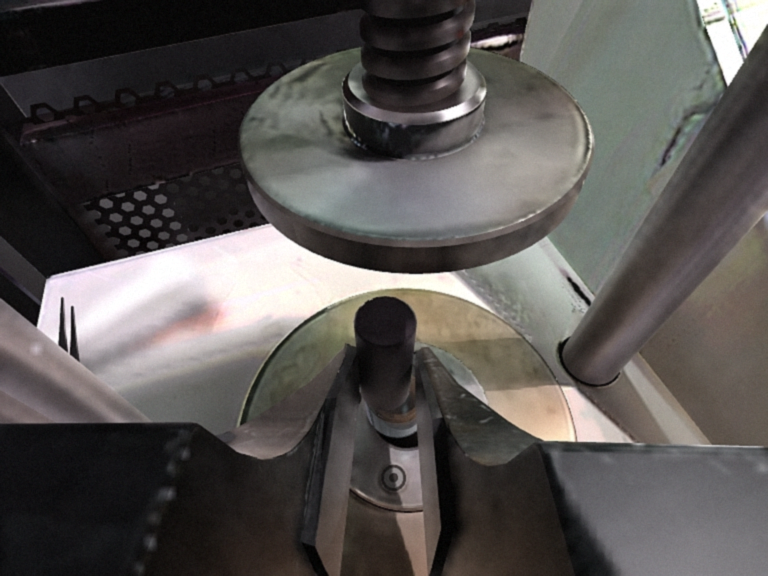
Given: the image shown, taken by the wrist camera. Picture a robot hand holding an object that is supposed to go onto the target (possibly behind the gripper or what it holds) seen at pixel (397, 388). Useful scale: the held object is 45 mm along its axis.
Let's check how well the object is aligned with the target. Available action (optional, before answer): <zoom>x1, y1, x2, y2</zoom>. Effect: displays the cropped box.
<zoom>280, 300, 470, 490</zoom>
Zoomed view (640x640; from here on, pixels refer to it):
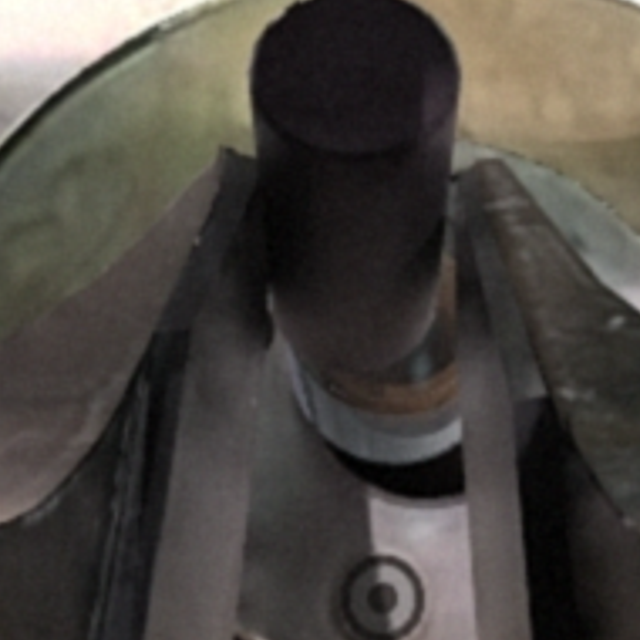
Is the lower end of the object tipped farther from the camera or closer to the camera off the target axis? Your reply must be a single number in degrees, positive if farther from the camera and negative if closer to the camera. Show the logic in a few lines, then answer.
If it were straight, the object would be seen about 24° from end-on
It's seen about 24° from end-on
Its rear end leans 24 - 24 = 0°
Answer: 0
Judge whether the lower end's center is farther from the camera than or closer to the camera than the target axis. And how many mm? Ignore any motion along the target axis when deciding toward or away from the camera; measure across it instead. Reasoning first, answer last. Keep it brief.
Lower end at [354, 295], target at [394, 298]
Gap along the axis ≈ 0.6 mm
Pushed straight on, it lands at [354, 298]
Its miss has a component of 1.7 px farther from the camera
Scale that way ≈ 8.65 px/mm
Offset = 1.7 / 8.65 = 0.2 mm
Answer: farther, 0.2 mm
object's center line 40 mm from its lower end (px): [354, 98]
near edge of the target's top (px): [398, 409]
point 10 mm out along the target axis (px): [394, 257]
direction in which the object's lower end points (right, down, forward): [0.00, 0.61, 0.79]
